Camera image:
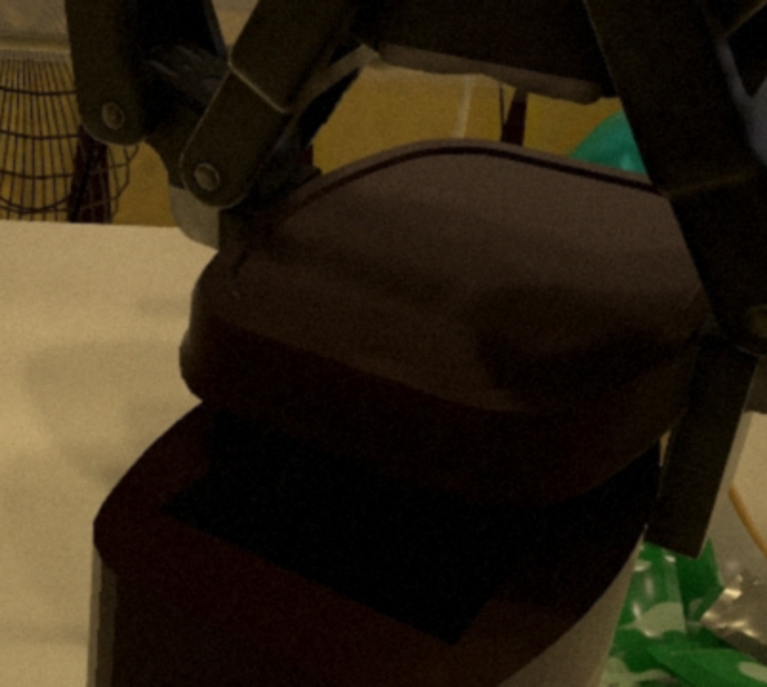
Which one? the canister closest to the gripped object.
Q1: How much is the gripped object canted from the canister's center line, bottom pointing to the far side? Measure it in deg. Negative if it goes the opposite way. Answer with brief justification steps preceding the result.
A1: If it were straight, the gripped object would be seen about 67° from end-on
It's seen about 64° from end-on
Its rear end leans 67 - 64 = 3° to the near side, so its bottom points to the far side
So: +3
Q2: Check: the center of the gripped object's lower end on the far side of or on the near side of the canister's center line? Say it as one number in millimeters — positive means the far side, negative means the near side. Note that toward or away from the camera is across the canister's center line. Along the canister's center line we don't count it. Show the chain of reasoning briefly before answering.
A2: Bottom at (472, 315), canister at (401, 467)
Gap along the axis ≈ 13.1 mm
Pushed straight on, it lands at (457, 387)
Its miss has a component of 88.9 px to the far side
Scale that way ≈ 3.15 px/mm
Offset = 88.9 / 3.15 = 28.2 mm
So: +28.2
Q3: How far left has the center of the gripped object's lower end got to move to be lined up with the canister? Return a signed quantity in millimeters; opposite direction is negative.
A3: +5.9
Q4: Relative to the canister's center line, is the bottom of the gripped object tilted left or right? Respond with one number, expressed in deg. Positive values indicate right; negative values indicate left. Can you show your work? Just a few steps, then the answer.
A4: Bottom at (472, 315)
10 mm back along its center line: (482, 257)
If it were straight, that would be at (483, 256)
The difference has a component of 1.4 px left
At about 6.7 px/mm, that's 1.4 / 6.7 = 0.2 mm
Its rear end leans asin(0.2 / 10) = 1° that way, so its bottom points right
So: +1
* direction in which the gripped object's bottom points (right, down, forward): [-0.03, 0.87, 0.49]
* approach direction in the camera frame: [-0.06, 0.89, 0.45]
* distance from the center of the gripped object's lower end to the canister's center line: 28.8 mm
